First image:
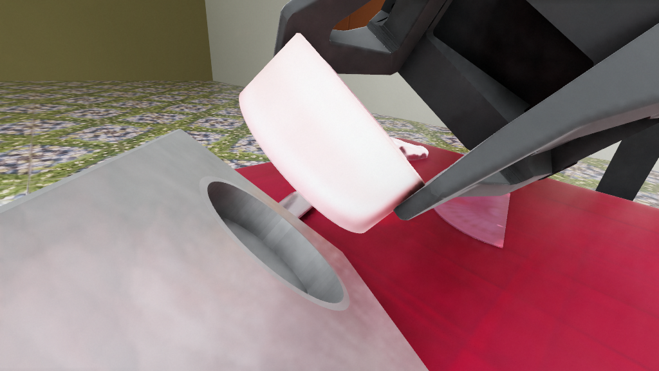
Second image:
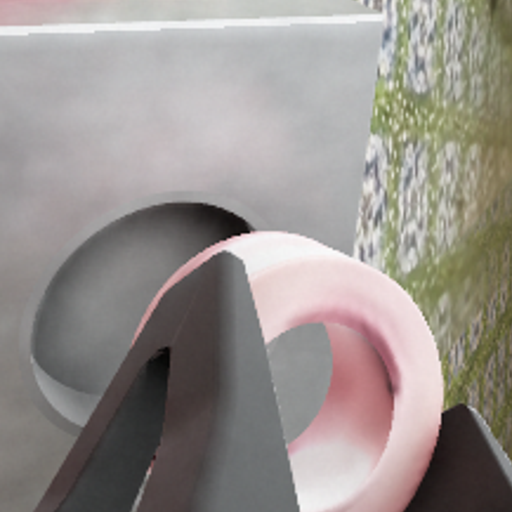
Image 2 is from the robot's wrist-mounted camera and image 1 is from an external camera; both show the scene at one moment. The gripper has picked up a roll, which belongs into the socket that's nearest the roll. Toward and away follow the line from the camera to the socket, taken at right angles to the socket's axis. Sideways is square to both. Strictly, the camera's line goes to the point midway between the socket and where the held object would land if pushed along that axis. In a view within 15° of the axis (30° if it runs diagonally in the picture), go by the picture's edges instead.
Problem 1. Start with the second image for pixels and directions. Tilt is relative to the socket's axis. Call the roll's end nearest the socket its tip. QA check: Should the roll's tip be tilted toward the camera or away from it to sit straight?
The tip should be tilted 15° toward the camera.
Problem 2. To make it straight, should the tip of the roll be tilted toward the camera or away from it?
The tip should be tilted 15° toward the camera.
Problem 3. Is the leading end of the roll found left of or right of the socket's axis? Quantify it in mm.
Right, 9.1 mm
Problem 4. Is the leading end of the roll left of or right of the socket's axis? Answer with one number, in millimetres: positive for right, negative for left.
9.1
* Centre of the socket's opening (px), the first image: [280, 237]
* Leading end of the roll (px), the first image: [309, 161]
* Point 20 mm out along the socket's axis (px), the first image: [328, 182]
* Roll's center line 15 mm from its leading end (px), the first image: [355, 120]
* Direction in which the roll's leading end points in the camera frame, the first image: [-0.74, 0.62, 0.25]
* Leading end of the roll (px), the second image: [259, 372]
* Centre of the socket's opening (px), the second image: [161, 321]
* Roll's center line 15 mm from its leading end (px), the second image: [301, 408]
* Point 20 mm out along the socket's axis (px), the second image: [203, 394]
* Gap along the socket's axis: 20.8 mm
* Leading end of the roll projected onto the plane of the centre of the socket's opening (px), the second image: [210, 300]
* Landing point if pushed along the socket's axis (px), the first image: [255, 222]
